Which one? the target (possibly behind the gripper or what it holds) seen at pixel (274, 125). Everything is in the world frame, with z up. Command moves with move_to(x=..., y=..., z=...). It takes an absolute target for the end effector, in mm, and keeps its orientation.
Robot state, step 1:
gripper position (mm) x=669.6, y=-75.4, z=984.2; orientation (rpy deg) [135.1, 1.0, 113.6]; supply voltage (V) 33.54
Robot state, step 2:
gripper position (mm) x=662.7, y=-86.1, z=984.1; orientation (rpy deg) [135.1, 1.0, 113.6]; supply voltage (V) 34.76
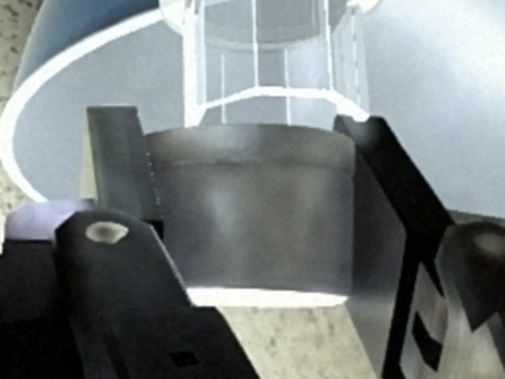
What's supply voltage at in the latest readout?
34.76 V

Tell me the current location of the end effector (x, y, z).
x=662.7, y=-86.1, z=984.1

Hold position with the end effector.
move_to(x=662.7, y=-86.1, z=984.1)

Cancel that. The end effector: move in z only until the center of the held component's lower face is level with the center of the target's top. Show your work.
Now at x=662.7, y=-86.1, z=984.1
Move by x=0.0, y=0.0, z=-4.0
x: 662.7 + 0.0 = 662.7
y: -86.1 + 0.0 = -86.1
z: 984.1 - 4.0 = 980.1
=> move_to(x=662.7, y=-86.1, z=980.1)

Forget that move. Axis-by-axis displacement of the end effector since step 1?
x=-6.9, y=-10.7, z=-0.1
